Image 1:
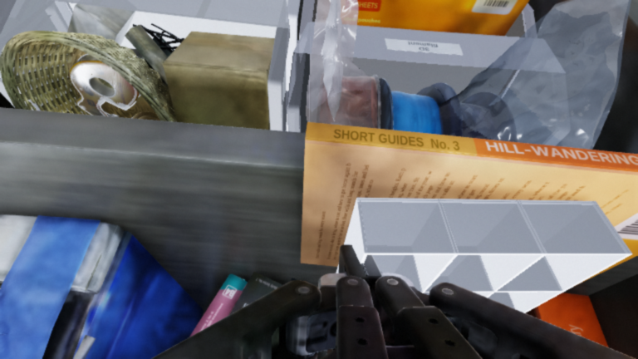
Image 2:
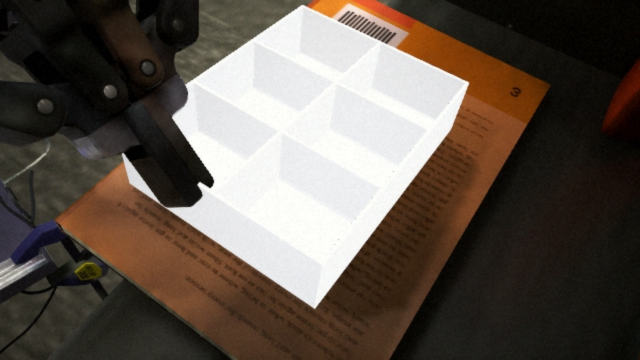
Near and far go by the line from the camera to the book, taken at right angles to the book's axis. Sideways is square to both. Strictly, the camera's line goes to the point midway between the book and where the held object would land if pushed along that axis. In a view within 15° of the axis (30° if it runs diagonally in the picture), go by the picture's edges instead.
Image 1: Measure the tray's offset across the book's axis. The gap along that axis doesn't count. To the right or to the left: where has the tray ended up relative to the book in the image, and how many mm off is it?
To the left, 18 mm
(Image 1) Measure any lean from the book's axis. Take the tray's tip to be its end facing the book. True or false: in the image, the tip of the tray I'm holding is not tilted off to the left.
False
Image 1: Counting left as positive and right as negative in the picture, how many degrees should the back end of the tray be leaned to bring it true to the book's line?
6.1°
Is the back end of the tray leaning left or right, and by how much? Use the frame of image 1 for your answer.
Right, 6.1°
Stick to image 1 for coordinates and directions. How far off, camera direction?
14 mm too close to the camera.
